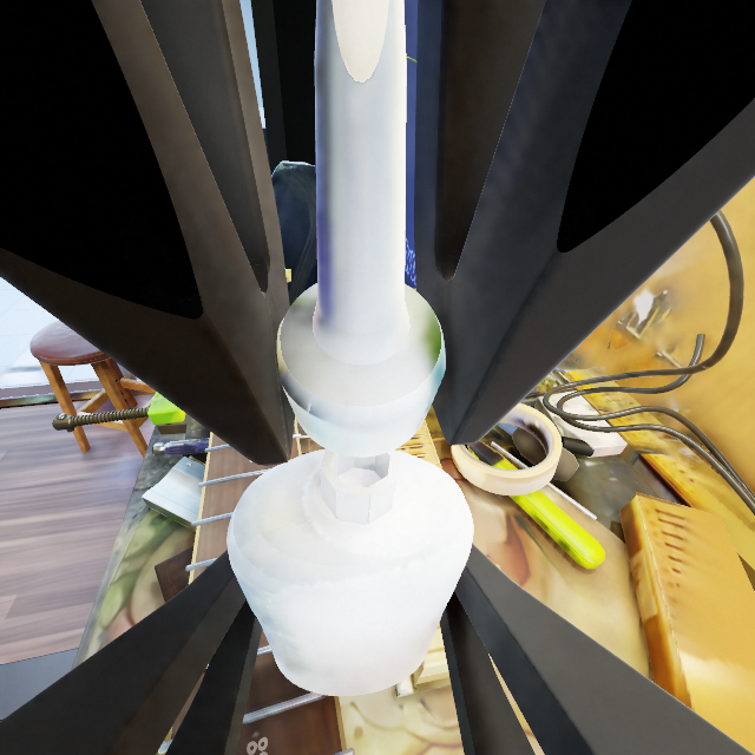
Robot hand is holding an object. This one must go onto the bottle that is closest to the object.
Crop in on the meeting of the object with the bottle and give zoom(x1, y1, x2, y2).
zoom(150, 110, 590, 550)
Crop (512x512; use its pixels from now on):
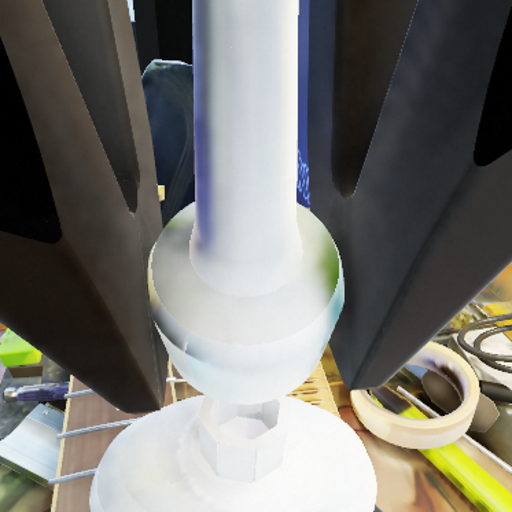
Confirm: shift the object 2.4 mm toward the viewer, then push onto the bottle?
Not yet. That move goes the wrong way. Tilt the object's top 23° away from the viewer, pivoting on its bottom. Move the object 2.4 mm away from the viewer. Then slide it straight on.
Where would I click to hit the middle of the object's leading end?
x=246, y=324
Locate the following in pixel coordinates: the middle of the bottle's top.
x=245, y=409
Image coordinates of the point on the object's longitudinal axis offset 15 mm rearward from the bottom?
x=246, y=230
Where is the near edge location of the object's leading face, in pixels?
x=243, y=404
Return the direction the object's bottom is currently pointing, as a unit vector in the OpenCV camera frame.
[-0.04, 0.47, 0.88]
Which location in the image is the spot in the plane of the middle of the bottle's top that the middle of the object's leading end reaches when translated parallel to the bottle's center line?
x=242, y=424
